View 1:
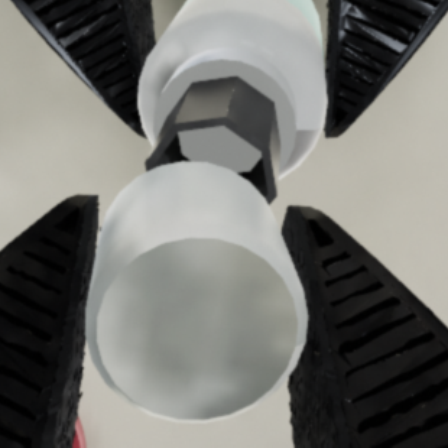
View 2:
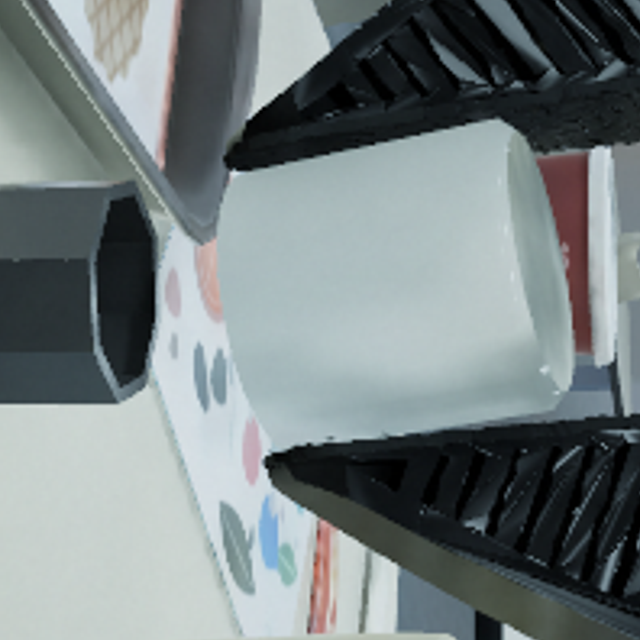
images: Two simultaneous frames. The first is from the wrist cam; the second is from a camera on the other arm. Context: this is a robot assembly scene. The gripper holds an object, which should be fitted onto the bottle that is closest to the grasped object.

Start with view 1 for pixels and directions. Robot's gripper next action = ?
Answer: Tilt the object's tail end 7.8 degrees left and 7.3 degrees away from the camera, pivoting on its leading end. Move the object 6.3 mm toward the camera. Then slide it straight on.
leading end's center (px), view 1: [189, 247]
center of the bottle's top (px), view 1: [210, 179]
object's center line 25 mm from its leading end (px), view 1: [197, 326]
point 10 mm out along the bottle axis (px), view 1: [203, 204]
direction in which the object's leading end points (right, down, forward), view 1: [-0.05, -0.28, 0.96]
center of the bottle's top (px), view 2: [127, 290]
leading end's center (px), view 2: [271, 311]
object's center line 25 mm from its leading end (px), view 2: [526, 263]
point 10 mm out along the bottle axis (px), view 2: [229, 289]
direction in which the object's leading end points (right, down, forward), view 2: [-0.93, 0.19, 0.31]
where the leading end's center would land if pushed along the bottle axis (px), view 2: [147, 312]
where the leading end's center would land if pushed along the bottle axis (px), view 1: [199, 212]
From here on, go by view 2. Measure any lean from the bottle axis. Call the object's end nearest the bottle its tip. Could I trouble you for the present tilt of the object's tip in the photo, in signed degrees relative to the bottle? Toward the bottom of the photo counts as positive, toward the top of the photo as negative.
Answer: +9.6°
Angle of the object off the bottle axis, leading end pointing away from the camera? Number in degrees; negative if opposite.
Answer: 4.8
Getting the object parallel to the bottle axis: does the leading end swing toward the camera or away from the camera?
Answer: toward
